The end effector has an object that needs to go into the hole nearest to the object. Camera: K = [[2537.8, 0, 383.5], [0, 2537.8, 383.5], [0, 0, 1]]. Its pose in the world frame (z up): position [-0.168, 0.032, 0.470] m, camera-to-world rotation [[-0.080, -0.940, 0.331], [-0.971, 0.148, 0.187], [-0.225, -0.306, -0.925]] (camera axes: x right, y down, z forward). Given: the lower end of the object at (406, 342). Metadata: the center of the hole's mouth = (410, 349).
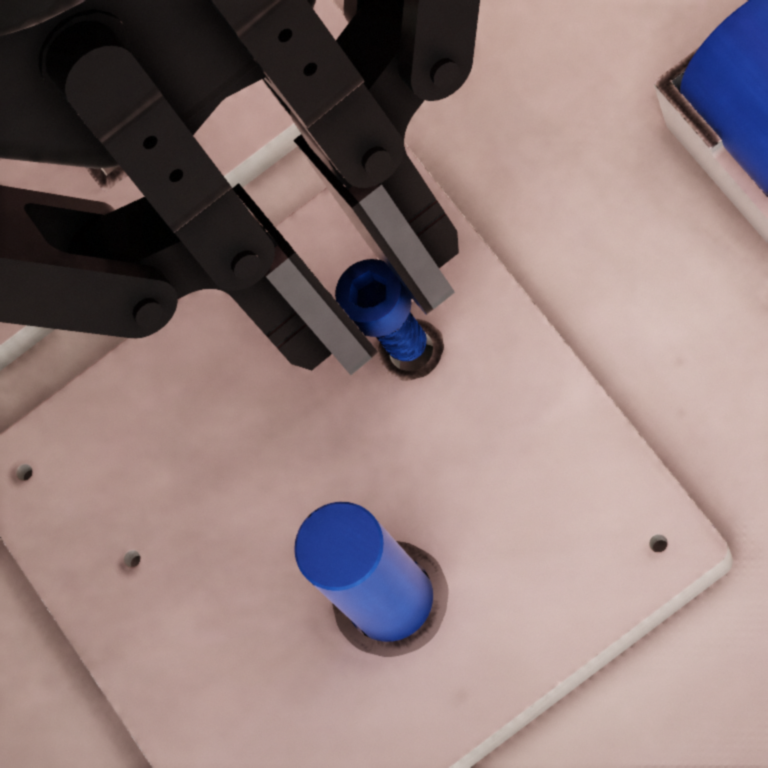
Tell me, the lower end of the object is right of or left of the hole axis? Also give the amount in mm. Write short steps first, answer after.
Bottom at (406, 342), hole at (410, 349)
Gap along the axis ≈ 3.5 mm
Pushed straight in, it lands at (410, 348)
Its miss has a component of 0.7 px left
Scale that way ≈ 5.04 px/mm
Offset = 0.7 / 5.04 = 0.1 mm
=> left, 0.1 mm
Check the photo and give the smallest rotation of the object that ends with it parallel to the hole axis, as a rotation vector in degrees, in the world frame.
[2, -1, 0]
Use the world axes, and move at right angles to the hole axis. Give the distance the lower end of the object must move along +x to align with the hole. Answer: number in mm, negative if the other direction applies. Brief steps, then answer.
Move right ≈ 0.1 mm, along [-0.08, -1.00, 0.00]
Move down in the image ≈ 0.3 mm, along [-1.00, 0.08, 0.00]
x: 0.1 × -0.08 + 0.3 × -1.0 = -0.3 mm
=> -0.3
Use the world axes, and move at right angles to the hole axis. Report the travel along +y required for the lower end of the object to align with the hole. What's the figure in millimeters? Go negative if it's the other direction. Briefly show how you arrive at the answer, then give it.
Move right ≈ 0.1 mm, along [-0.08, -1.00, 0.00]
Move down in the image ≈ 0.3 mm, along [-1.00, 0.08, 0.00]
y: 0.1 × -1.0 + 0.3 × 0.08 = -0.1 mm
=> -0.1
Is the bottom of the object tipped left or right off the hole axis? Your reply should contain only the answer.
right
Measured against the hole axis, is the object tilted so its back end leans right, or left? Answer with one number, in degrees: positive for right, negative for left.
-2
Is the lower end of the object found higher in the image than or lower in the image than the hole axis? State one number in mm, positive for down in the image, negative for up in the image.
-0.3
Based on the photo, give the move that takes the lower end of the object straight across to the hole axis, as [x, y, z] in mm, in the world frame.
[-0.3, -0.1, 0.0]
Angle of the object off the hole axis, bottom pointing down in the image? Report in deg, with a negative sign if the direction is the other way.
1
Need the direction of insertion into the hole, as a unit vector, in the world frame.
[0.00, 0.00, -1.00]
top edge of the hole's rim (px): (410, 327)
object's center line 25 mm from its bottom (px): (372, 296)
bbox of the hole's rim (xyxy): [388, 327, 432, 370]
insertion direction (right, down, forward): [0.22, 0.31, 0.92]
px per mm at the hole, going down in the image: 4.9
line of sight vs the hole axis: 23°
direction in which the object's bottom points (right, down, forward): [0.26, 0.32, 0.91]
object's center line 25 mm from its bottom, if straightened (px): (376, 298)
